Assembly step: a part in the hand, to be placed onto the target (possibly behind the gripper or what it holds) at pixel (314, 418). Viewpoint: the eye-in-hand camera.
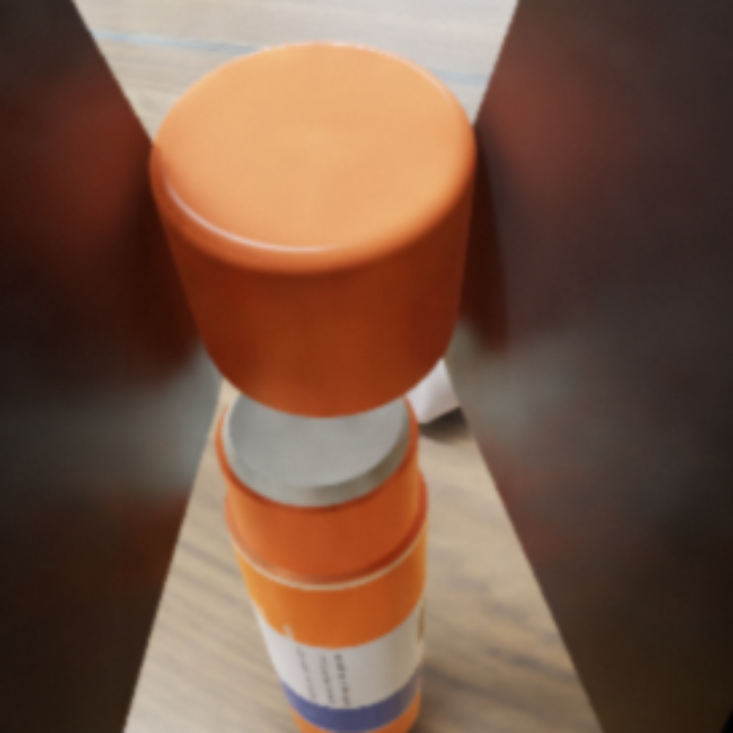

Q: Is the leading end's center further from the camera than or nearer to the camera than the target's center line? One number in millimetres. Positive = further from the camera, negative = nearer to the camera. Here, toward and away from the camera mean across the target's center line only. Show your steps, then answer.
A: Leading end at x=327, y=301, target at x=314, y=418
Gap along the axis ≈ 17.8 mm
Pushed straight on, it lands at x=338, y=415
Its miss has a component of 0.7 px further from the camera
Scale that way ≈ 6.11 px/mm
Offset = 0.7 / 6.11 = 0.1 mm
Answer: 0.1
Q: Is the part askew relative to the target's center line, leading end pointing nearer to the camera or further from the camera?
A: further
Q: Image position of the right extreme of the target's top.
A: x=409, y=407
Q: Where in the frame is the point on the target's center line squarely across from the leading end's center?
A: x=300, y=304
